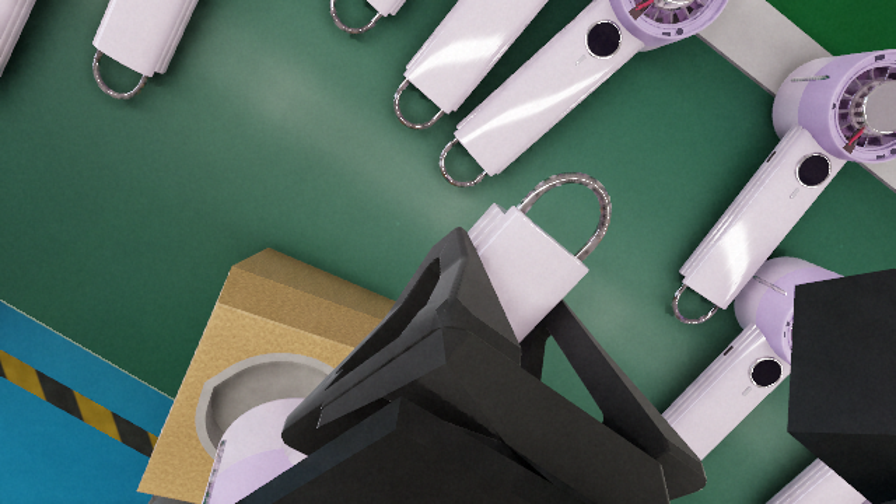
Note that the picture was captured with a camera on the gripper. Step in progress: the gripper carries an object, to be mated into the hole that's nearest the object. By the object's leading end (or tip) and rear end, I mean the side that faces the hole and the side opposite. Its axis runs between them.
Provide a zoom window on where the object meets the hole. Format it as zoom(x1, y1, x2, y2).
zoom(120, 154, 470, 504)
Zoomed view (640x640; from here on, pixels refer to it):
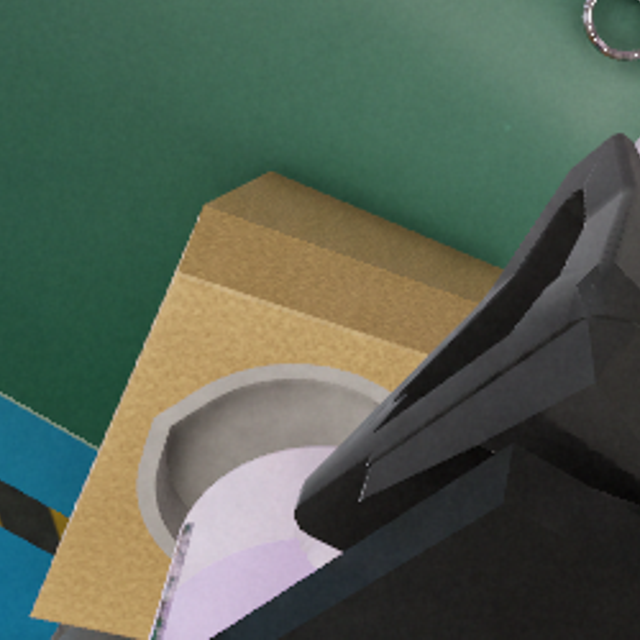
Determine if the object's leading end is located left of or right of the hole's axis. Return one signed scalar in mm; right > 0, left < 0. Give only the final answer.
8.5
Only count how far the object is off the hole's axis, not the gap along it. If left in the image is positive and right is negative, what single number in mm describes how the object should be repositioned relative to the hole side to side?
+8.5 mm
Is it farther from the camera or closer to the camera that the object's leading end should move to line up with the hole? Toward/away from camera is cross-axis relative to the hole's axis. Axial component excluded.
farther
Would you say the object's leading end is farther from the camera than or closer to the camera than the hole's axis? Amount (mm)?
closer, 10.1 mm
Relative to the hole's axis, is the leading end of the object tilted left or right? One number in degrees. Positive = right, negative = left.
1
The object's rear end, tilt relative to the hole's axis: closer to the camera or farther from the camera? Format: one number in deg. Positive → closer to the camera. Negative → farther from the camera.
-1
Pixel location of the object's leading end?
(319, 550)
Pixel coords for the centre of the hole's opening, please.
(291, 486)
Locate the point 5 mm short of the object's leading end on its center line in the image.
(318, 566)
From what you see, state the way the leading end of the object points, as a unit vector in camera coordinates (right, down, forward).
[-0.17, -0.40, 0.90]
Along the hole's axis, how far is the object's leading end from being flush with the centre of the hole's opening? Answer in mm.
34.8 mm
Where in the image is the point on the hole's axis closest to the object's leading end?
(279, 583)
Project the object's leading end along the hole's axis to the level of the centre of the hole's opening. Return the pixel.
(327, 456)
